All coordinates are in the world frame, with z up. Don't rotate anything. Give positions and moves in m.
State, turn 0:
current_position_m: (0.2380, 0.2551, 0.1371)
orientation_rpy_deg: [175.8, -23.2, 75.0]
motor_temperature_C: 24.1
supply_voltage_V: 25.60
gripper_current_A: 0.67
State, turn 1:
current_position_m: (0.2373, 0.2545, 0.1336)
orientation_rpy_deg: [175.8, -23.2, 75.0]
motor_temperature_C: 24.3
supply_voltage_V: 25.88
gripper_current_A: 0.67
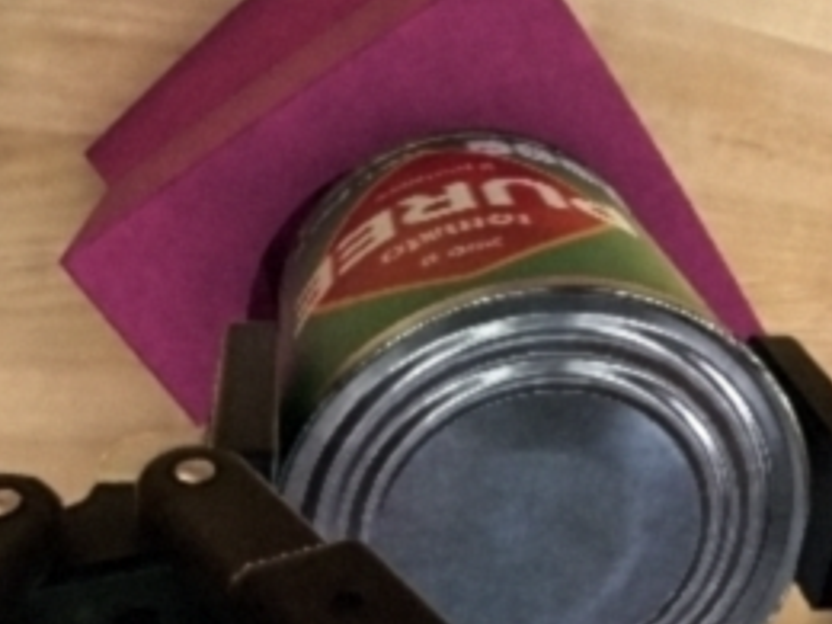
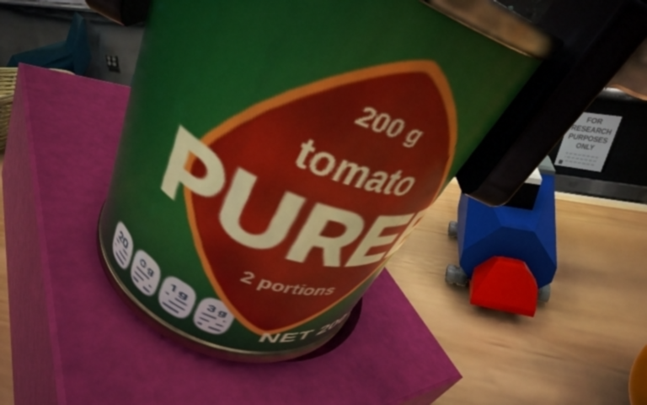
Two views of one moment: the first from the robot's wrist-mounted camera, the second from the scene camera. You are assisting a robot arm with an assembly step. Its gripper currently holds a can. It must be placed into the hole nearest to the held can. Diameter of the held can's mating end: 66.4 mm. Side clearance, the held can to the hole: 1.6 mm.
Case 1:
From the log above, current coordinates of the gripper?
(0.2373, 0.2545, 0.1336)
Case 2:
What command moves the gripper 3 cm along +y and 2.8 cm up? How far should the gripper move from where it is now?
(0.0000, 0.0300, 0.0280)
